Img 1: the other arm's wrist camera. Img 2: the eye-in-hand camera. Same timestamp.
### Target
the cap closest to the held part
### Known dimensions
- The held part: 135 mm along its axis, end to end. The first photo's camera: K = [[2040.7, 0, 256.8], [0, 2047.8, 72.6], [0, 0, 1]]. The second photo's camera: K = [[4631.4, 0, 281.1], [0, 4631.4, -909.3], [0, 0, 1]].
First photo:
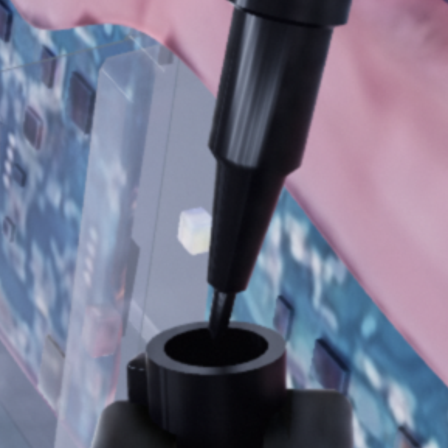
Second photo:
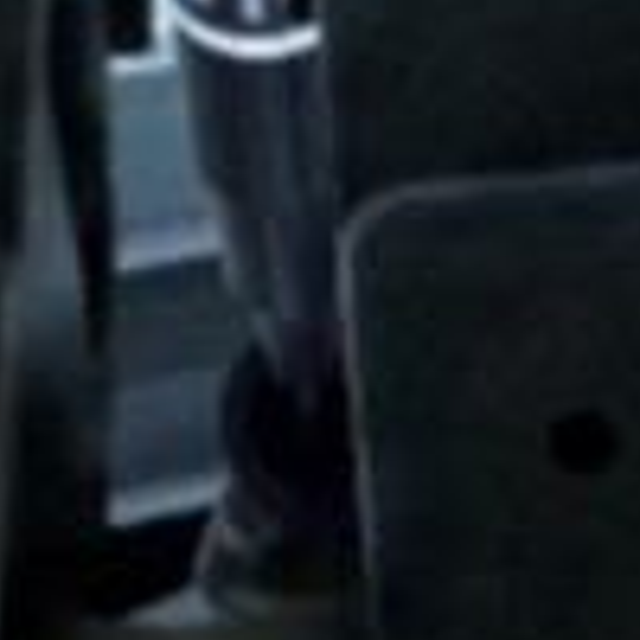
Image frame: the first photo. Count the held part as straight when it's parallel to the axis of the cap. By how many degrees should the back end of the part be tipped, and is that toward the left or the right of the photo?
13°, toward the left.

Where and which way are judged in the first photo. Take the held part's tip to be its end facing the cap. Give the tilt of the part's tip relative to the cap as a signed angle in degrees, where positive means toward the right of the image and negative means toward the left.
-13°

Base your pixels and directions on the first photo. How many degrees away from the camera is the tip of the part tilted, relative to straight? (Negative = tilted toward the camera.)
-5°

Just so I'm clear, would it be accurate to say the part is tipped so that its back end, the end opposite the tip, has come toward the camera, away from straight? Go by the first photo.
No

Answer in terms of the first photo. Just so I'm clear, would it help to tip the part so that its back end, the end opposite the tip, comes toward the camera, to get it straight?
Yes
